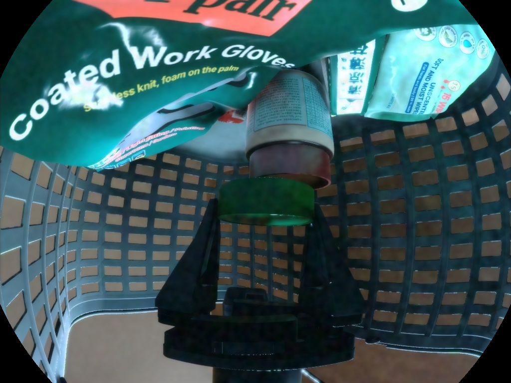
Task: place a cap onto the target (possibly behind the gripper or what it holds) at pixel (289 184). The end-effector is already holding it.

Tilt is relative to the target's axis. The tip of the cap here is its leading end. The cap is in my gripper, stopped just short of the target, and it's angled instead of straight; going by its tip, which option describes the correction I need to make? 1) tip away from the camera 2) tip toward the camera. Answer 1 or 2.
2

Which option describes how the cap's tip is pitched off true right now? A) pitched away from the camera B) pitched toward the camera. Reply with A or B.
A

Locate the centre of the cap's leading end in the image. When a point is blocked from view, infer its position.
x=266, y=192

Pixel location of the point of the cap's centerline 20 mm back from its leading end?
x=265, y=220

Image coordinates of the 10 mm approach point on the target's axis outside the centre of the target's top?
x=289, y=198

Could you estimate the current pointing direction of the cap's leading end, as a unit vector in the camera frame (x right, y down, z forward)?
[0.04, -0.96, 0.27]

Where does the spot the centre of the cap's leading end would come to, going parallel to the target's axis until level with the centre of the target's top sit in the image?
x=266, y=183

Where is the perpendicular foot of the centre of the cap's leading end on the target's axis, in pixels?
x=289, y=193

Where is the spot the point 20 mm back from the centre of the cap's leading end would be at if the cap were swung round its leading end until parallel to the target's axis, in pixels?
x=265, y=221

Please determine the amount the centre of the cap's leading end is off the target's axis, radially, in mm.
16.7 mm
